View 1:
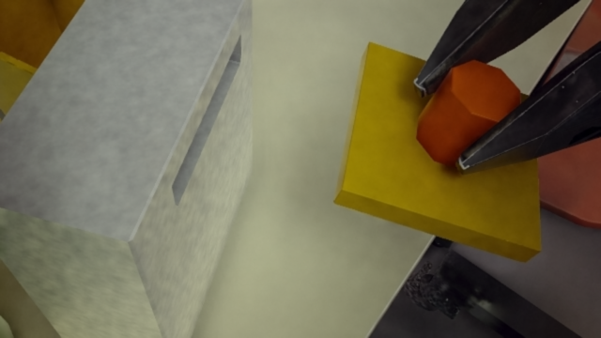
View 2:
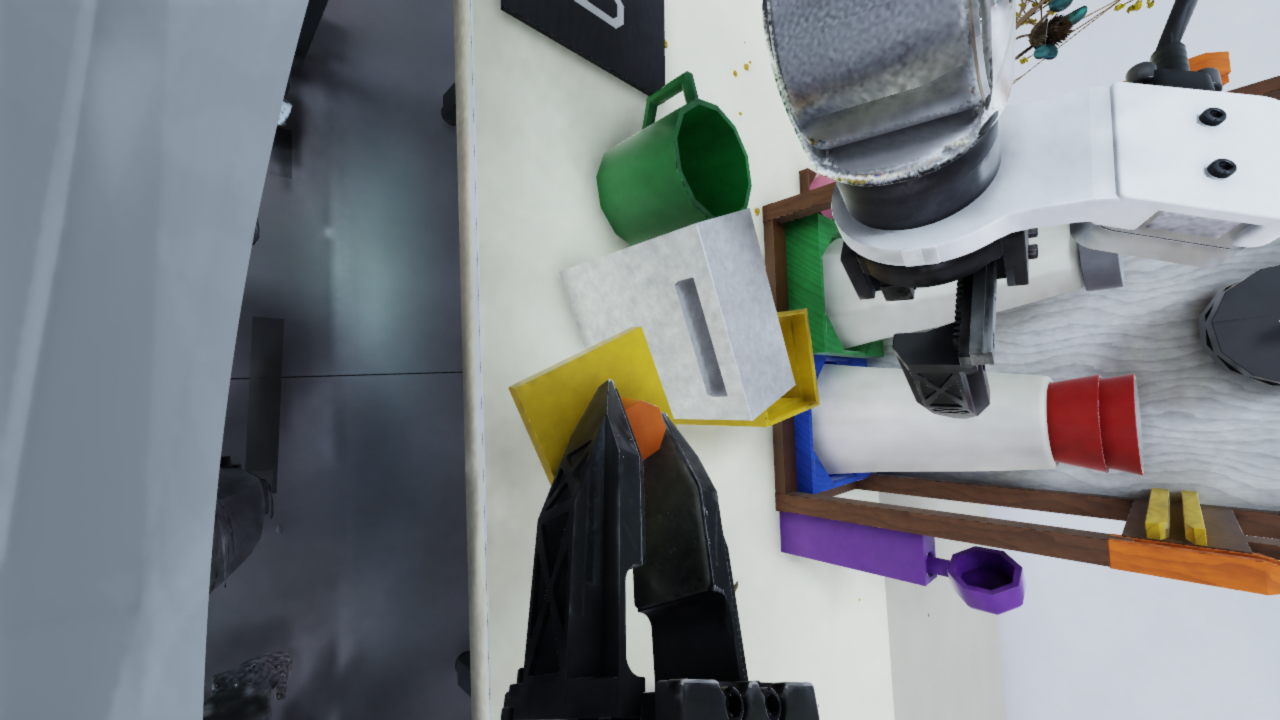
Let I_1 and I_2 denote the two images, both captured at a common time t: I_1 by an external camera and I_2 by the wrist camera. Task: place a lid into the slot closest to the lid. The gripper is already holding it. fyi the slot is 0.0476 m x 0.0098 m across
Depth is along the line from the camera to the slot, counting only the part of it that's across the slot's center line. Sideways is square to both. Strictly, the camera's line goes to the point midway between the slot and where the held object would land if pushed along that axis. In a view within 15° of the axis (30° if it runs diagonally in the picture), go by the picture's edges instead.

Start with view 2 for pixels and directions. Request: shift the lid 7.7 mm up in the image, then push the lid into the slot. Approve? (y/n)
No. Tilt the lid's tail end 11° toward the camera, pivoting on its leading end. Then make that move, and push it straight in.

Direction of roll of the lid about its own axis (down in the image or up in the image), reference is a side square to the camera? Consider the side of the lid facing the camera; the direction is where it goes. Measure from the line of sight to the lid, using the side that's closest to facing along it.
down
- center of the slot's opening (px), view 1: [210, 116]
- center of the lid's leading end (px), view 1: [351, 118]
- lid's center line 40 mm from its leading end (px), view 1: [507, 169]
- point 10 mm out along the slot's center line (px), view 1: [251, 126]
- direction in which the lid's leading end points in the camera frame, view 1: [-0.95, -0.30, -0.10]
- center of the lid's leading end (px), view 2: [657, 389]
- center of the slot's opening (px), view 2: [700, 339]
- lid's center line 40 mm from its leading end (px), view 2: [557, 448]
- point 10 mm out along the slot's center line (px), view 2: [685, 348]
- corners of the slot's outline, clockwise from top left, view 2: [673, 282], [693, 277], [727, 396], [708, 396]
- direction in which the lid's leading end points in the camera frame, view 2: [0.76, -0.41, 0.50]
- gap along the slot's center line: 32.4 mm
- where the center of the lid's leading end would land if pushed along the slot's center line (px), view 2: [711, 356]
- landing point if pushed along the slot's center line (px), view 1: [219, 86]

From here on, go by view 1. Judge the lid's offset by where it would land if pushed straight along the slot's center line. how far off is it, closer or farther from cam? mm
farther, 2.2 mm

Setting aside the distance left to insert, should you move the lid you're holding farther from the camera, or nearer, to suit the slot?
Nearer
